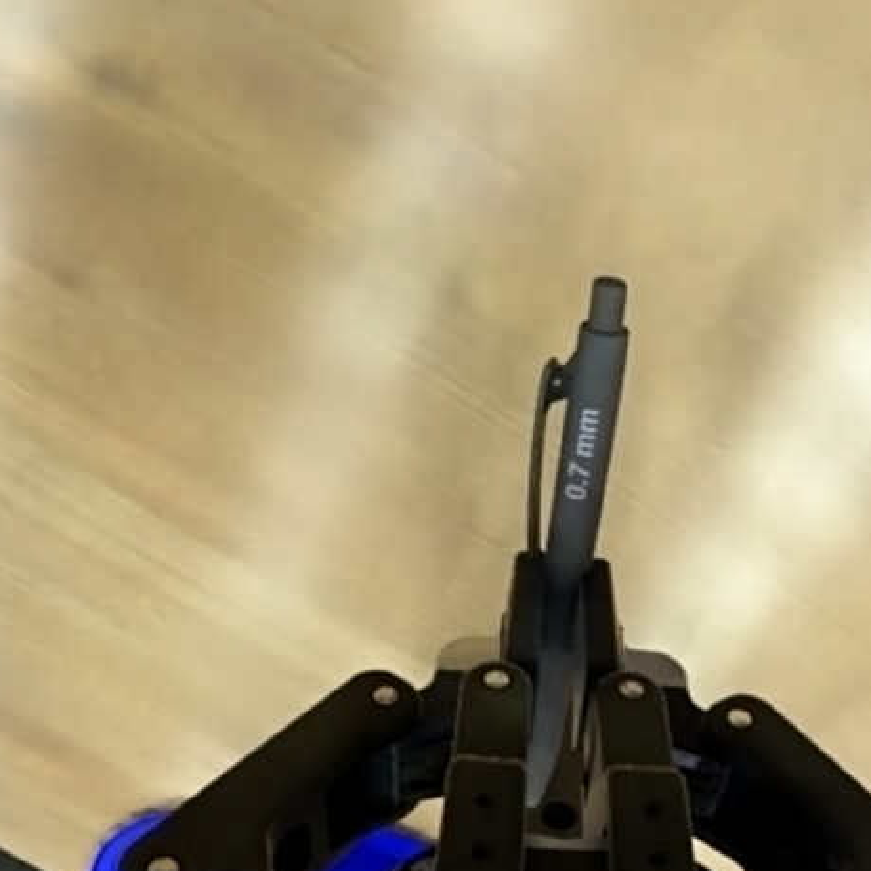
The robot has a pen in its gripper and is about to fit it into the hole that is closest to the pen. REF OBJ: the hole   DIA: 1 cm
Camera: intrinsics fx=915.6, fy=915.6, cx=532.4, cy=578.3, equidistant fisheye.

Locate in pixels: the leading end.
[530, 802]

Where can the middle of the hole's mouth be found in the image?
[558, 815]

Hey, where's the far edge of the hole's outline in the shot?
[560, 802]

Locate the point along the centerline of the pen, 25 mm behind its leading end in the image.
[539, 736]

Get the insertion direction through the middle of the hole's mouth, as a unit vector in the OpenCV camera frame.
[-0.09, 0.80, 0.59]

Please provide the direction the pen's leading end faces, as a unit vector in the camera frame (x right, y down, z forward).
[-0.09, 0.81, 0.58]

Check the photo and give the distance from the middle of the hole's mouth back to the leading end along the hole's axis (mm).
8

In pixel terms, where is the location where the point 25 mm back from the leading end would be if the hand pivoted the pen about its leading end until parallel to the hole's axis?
[539, 736]

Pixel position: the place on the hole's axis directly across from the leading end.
[562, 797]

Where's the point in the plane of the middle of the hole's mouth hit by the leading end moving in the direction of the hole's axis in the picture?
[527, 820]

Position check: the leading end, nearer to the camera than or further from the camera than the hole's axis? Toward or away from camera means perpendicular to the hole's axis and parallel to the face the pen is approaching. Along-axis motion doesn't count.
nearer

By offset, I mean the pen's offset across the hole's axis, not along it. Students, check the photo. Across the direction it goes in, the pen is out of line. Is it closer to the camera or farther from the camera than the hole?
Closer

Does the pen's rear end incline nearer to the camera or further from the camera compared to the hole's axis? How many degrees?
0°

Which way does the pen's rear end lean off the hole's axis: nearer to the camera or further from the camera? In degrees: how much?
0°

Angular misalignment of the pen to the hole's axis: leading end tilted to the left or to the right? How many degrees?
0°
